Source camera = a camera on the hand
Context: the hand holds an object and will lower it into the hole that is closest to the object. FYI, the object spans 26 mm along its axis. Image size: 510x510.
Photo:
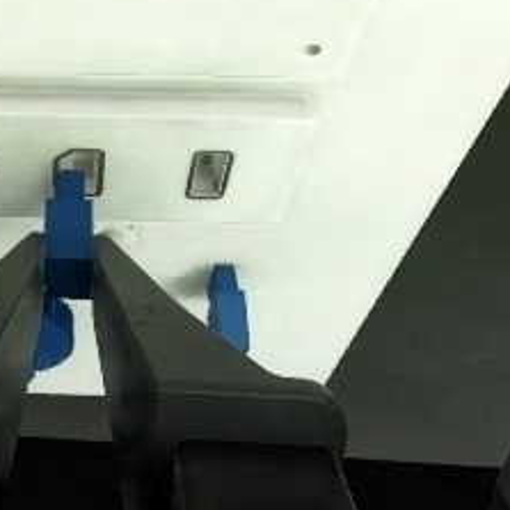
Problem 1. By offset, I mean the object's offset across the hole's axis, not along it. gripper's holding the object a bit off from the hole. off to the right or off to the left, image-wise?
to the left
